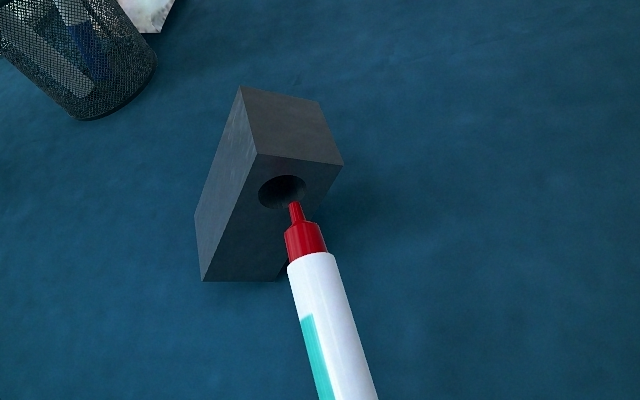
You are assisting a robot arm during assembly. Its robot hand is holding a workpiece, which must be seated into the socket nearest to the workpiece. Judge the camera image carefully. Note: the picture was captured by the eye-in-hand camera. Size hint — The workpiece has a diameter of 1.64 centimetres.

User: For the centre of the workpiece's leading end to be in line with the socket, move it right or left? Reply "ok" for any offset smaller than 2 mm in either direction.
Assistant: left

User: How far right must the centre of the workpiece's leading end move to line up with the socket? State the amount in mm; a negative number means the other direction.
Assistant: -2.9

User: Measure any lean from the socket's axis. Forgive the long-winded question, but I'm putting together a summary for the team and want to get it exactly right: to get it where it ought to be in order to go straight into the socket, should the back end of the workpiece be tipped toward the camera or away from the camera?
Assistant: Toward
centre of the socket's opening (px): x=282, y=192
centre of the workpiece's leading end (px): x=294, y=203
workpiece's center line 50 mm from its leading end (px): x=332, y=342
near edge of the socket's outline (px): x=277, y=176
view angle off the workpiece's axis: 62°
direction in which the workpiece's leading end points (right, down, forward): [-0.26, -0.85, 0.46]
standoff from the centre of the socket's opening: 6.5 mm
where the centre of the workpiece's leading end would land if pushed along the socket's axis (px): x=290, y=190
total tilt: 11°
